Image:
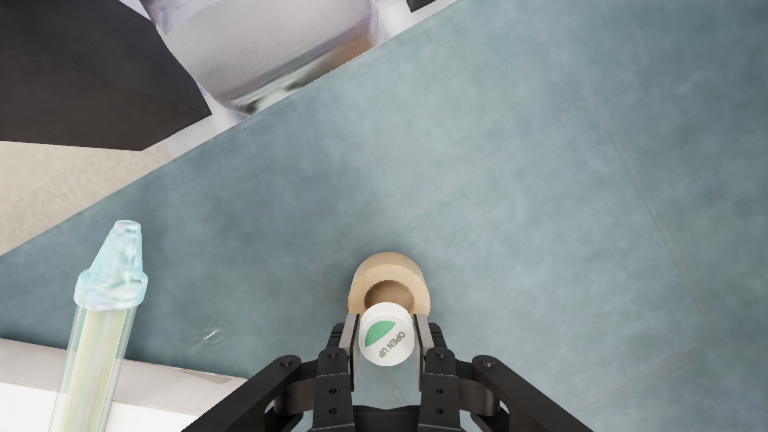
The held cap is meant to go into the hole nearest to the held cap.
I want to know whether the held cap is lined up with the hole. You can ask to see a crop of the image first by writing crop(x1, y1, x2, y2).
crop(270, 240, 410, 380)
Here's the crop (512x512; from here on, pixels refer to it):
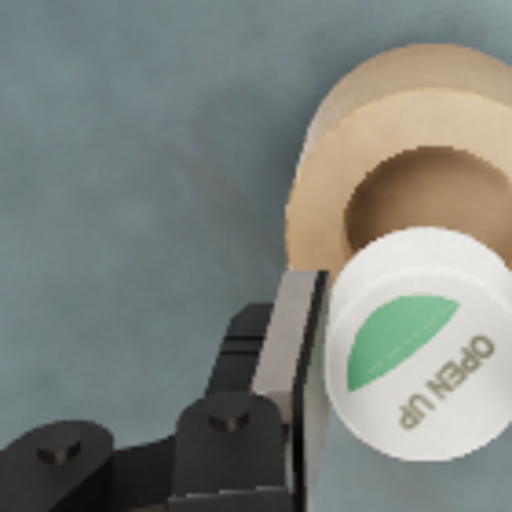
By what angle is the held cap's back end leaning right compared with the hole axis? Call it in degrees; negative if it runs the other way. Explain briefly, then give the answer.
Leading end at (425, 321)
10 mm back along its center line: (426, 354)
If it were straight, that would be at (426, 354)
The difference has a component of 0.8 px right
At about 6.76 px/mm, that's 0.8 / 6.76 = 0.1 mm
Its back end leans asin(0.1 / 10) = 1° that way, so its leading end points left
Answer: 1
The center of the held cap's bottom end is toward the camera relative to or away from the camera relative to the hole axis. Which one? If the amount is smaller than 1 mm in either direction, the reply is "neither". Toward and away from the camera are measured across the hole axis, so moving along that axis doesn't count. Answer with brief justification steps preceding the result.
Leading end at (425, 321), hole at (435, 236)
Gap along the axis ≈ 17.9 mm
Pushed straight in, it lands at (425, 271)
Its miss has a component of 34.3 px away from the camera
Scale that way ≈ 5.56 px/mm
Offset = 34.3 / 5.56 = 6.2 mm
Answer: away
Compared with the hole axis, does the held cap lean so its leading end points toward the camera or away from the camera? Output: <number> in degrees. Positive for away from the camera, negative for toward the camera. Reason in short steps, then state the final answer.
If it were straight, the held cap would be seen about 27° from end-on
It's seen about 27° from end-on
Its back end leans 27 - 27 = 0°
Answer: 0
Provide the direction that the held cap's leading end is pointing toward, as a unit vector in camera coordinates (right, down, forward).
[-0.01, -0.14, 0.99]
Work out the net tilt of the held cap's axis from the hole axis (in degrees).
1°
